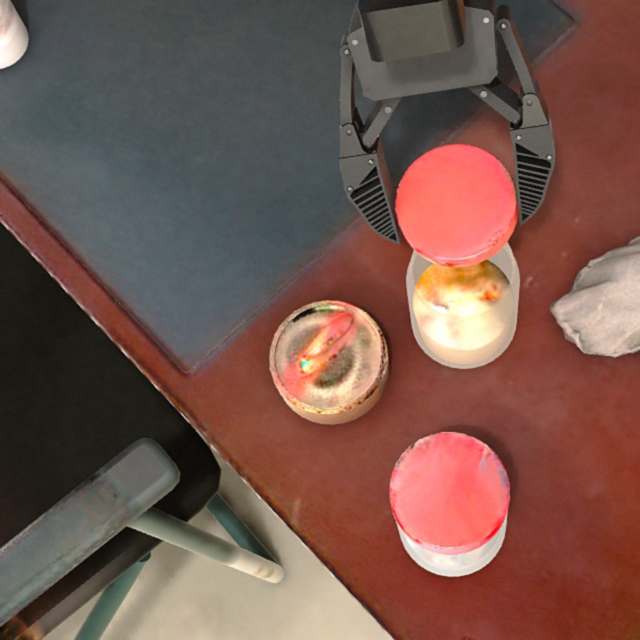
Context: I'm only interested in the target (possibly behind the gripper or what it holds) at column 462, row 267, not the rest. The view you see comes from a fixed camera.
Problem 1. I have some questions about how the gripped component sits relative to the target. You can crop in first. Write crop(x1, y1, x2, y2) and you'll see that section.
crop(280, 50, 620, 390)
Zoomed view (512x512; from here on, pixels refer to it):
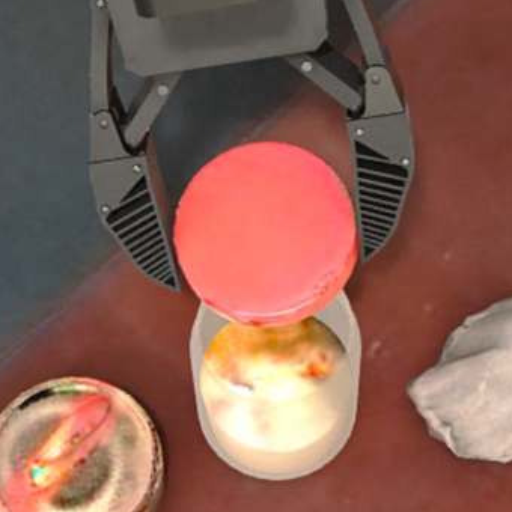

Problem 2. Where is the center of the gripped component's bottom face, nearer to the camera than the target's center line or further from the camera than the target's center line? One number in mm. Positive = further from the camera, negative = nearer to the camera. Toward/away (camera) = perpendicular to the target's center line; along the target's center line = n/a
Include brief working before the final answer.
Lower end at (268, 239), target at (274, 327)
Gap along the axis ≈ 31.6 mm
Pushed straight on, it lands at (269, 268)
Its miss has a component of 58.9 px further from the camera
Scale that way ≈ 2.28 px/mm
Offset = 58.9 / 2.28 = 25.8 mm
Answer: 25.8

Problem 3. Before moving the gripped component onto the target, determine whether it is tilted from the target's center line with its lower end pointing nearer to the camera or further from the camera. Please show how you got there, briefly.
If it were straight, the gripped component would be seen about 22° from end-on
It's seen about 16° from end-on
Its back end leans 22 - 16 = 6° nearer to the camera, so its lower end points further from the camera
Answer: Further

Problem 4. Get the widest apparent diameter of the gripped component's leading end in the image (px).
182 px

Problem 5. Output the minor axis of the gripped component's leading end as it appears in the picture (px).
172 px

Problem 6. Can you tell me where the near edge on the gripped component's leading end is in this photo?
(272, 327)

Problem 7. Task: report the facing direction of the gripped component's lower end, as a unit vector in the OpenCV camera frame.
[0.19, 0.19, 0.96]

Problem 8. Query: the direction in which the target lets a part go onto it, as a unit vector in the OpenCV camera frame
[0.10, 0.31, 0.94]

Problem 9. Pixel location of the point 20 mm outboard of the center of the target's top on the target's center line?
(274, 309)
